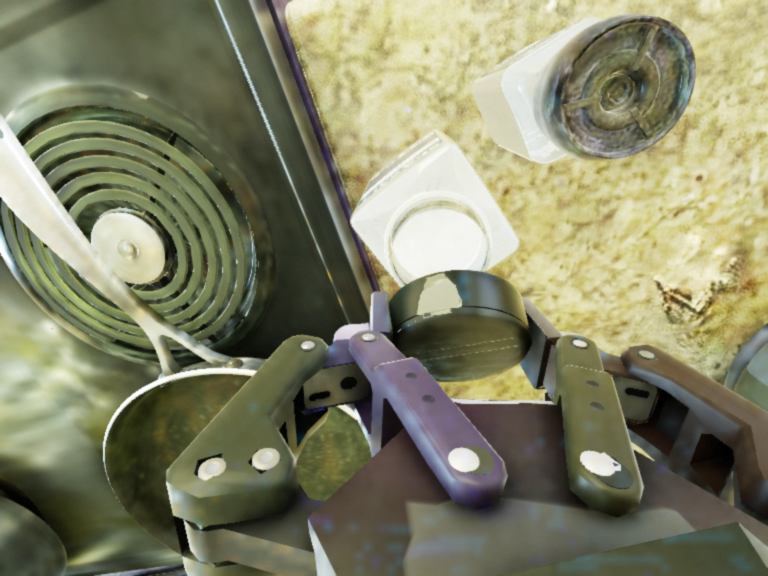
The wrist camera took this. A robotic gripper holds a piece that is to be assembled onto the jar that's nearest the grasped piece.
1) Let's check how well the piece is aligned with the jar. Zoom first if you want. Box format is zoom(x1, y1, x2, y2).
zoom(310, 160, 630, 480)
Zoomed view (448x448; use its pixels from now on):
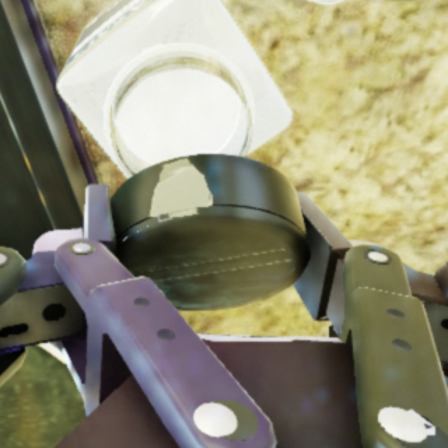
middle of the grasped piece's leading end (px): (200, 212)
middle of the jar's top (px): (181, 134)
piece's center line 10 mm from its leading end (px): (203, 241)
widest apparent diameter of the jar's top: 144 px
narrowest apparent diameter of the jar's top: 132 px
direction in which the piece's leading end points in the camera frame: [0.02, -0.80, 0.61]
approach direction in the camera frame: [0.06, -0.43, 0.90]
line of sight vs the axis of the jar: 21°
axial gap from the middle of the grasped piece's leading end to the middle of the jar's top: 35.5 mm
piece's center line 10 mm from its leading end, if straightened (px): (204, 229)
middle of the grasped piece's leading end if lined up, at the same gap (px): (189, 178)
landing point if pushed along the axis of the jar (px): (190, 163)
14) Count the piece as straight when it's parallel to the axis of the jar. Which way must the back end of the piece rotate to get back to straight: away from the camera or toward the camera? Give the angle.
Toward the camera, 27°
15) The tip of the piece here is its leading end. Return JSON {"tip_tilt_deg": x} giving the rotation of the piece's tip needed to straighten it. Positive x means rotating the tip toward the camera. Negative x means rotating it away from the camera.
{"tip_tilt_deg": -27}
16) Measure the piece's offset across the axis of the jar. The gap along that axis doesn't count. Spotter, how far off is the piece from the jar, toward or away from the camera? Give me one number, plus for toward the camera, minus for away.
-11.4 mm
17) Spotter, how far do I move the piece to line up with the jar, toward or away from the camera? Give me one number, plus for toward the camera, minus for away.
+11.4 mm
